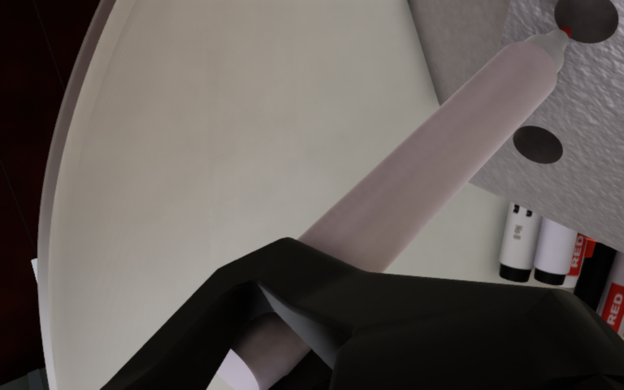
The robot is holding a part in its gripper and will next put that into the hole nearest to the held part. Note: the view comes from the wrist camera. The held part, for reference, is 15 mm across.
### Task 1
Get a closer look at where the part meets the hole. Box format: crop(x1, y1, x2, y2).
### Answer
crop(404, 0, 624, 220)
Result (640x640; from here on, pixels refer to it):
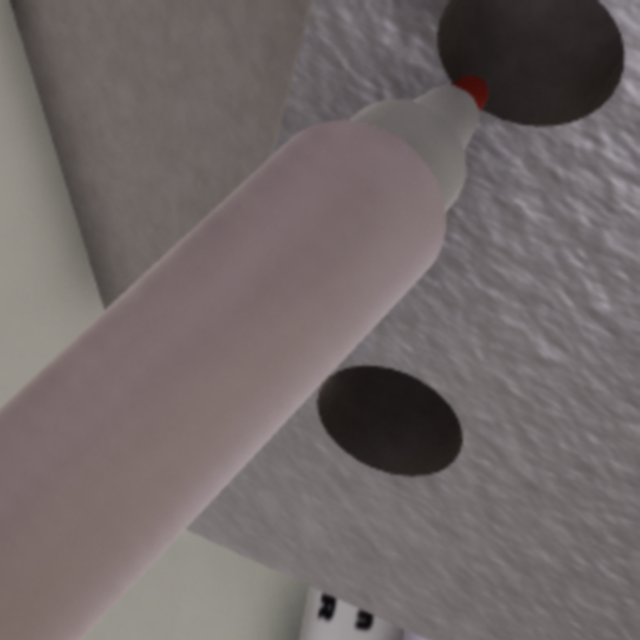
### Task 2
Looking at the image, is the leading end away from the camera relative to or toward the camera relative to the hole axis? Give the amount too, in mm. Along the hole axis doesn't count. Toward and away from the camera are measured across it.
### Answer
away, 2.7 mm
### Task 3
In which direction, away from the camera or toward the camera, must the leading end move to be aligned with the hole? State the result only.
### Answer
toward
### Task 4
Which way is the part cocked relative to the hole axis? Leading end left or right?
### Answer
right
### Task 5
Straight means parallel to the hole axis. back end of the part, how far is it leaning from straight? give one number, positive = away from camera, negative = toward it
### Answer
-8°
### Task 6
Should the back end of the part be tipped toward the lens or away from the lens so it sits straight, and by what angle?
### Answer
Away from the lens, 8°
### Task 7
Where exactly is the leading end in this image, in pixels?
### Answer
(480, 83)
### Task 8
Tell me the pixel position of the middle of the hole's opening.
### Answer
(528, 50)
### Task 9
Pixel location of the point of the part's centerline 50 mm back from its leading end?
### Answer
(188, 373)
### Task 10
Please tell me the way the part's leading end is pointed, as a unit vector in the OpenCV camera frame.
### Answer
[0.63, -0.55, 0.55]
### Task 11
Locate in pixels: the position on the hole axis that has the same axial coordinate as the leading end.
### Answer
(515, 71)
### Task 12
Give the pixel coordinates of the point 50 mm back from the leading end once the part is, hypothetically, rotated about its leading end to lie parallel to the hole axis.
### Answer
(237, 480)
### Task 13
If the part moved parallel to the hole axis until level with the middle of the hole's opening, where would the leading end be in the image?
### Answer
(493, 62)
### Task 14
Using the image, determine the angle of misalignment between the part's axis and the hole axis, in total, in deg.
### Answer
11°
